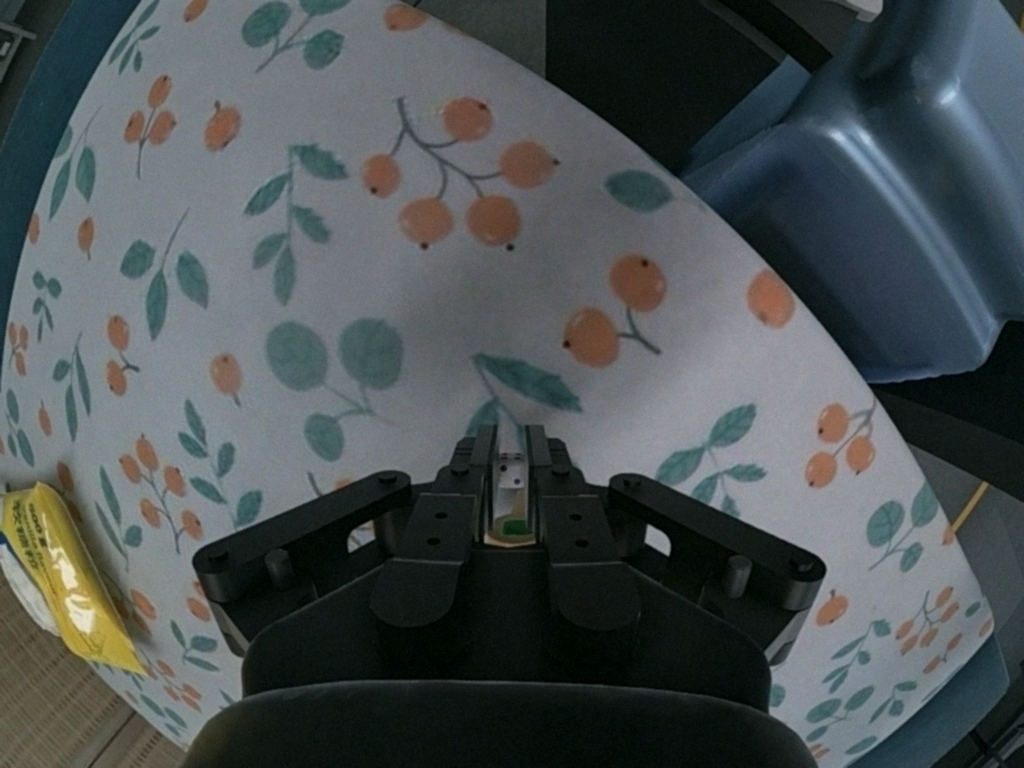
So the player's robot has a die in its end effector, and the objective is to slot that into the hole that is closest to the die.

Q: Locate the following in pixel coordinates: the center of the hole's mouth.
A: (518, 527)
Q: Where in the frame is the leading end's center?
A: (511, 484)
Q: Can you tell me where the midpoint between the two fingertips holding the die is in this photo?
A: (511, 457)
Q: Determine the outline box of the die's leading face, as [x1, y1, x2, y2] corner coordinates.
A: [495, 479, 525, 489]
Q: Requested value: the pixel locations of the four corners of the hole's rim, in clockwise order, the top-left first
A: (504, 520), (534, 519), (533, 534), (501, 535)
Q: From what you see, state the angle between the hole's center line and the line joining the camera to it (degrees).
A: 60.5
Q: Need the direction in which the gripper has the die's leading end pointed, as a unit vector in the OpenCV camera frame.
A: [-0.01, 0.99, 0.13]
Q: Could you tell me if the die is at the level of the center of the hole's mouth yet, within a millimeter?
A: no
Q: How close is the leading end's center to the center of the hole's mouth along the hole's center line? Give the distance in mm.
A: 15.8 mm
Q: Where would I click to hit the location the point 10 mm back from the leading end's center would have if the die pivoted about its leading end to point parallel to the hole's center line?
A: (508, 459)
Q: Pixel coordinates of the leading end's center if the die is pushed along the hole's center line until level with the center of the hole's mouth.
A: (514, 521)
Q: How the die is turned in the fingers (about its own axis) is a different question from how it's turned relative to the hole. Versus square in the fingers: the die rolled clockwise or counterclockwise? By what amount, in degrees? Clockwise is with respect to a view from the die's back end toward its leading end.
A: 1.9° clockwise
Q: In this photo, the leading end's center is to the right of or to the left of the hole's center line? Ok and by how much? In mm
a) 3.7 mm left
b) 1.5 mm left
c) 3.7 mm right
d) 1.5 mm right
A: b
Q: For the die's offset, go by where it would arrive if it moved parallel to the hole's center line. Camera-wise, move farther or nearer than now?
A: Nearer
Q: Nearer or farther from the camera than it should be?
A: farther
